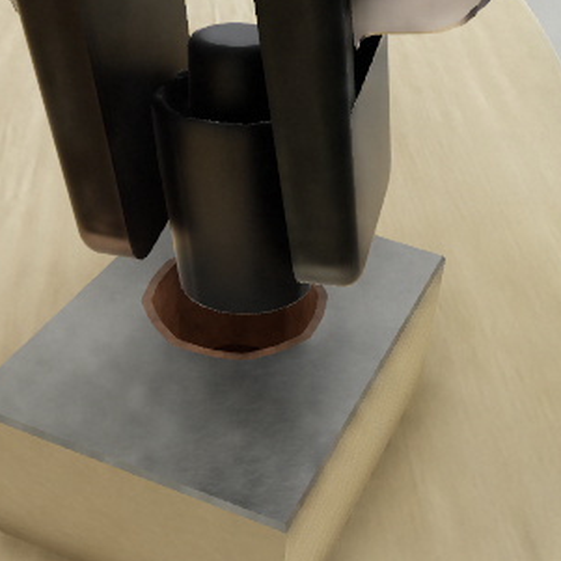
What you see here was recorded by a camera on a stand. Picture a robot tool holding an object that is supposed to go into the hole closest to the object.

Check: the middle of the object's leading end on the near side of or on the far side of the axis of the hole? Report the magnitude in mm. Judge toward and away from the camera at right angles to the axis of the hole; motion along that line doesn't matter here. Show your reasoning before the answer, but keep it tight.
Lower end at (247, 278), hole at (236, 297)
Gap along the axis ≈ 5.1 mm
Pushed straight in, it lands at (247, 311)
Its miss has a component of 14.1 px to the near side
Scale that way ≈ 5.14 px/mm
Offset = 14.1 / 5.14 = 2.7 mm
=> 2.7 mm to the near side
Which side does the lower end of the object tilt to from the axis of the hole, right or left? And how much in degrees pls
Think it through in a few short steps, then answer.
Lower end at (247, 278)
20 mm back along its center line: (240, 116)
If it were straight, that would be at (247, 125)
The difference has a component of 7.1 px left
At about 9.67 px/mm, that's 7.1 / 9.67 = 0.7 mm
Its back end leans asin(0.7 / 20) = 2° that way, so its lower end points right
=> 2° right
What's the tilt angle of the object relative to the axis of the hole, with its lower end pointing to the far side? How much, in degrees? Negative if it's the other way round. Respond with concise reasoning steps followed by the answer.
If it were straight, the object would be seen about 52° from end-on
It's seen about 58° from end-on
Its back end leans 58 - 52 = 6° to the far side, so its lower end points to the near side
=> -6
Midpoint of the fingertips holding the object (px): (242, 214)
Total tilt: 7°
